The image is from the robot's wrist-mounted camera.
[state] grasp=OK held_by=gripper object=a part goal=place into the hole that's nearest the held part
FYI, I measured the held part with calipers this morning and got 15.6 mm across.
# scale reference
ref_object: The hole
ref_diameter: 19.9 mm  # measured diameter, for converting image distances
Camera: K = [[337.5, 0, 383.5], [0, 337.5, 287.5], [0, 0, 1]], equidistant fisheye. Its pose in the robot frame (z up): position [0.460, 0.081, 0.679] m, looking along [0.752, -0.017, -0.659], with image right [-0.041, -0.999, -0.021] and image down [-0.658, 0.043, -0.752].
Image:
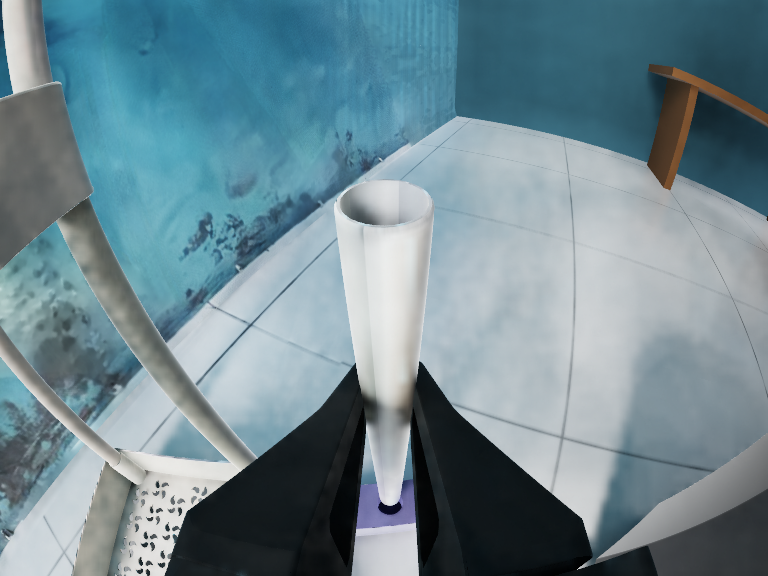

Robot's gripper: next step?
Swing the part's tail end 4 deg up in the image, pivoting on its leading end. Shift the part 5.4 mm down in the image. Then slide it straight in.
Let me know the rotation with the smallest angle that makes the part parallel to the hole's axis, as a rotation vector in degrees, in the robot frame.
[0, 4, 0]
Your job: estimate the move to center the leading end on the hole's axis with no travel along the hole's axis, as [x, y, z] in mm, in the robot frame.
[-5.4, 0.4, 0.0]
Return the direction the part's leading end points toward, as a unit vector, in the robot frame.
[0.07, 0.00, -1.00]
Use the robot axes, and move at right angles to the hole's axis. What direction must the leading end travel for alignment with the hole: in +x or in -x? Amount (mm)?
5.4 mm -x
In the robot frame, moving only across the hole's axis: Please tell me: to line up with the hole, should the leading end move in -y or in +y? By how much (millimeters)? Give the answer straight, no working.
0.4 mm +y
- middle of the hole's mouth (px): [389, 502]
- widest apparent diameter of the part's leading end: 20 px
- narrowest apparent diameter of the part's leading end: 19 px
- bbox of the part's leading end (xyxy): [379, 486, 400, 505]
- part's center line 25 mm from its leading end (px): [389, 490]
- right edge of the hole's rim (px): [402, 502]
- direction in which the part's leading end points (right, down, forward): [0.02, 0.70, 0.71]
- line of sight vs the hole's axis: 12 deg
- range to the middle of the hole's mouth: 27.6 cm
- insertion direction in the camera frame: [0.02, 0.75, 0.66]
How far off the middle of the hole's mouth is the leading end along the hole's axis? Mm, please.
Unclear from nearly end-on: about 0 to 14 mm. A look from the side would help.
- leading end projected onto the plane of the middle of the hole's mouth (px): [389, 496]
